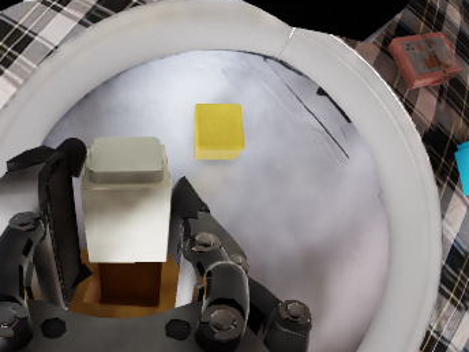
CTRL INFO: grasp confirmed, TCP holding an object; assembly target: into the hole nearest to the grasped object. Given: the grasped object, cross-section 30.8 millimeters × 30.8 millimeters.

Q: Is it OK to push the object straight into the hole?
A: No. Swing the object's back end 12° away from the camera, pivoting on its leading end. Twist it 7° clockwise, as seen from its back end. Shift the object 0.0021 m left. Then slide it straight in.
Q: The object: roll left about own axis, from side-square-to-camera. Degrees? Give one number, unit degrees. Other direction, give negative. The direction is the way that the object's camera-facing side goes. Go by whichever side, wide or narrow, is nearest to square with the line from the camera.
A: +1
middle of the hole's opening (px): [125, 281]
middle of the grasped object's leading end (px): [127, 236]
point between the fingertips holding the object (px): [127, 194]
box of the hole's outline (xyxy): [82, 258, 162, 307]
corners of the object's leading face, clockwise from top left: [95, 213], [160, 212], [166, 261], [89, 262]
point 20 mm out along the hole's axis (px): [123, 246]
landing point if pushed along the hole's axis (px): [129, 281]
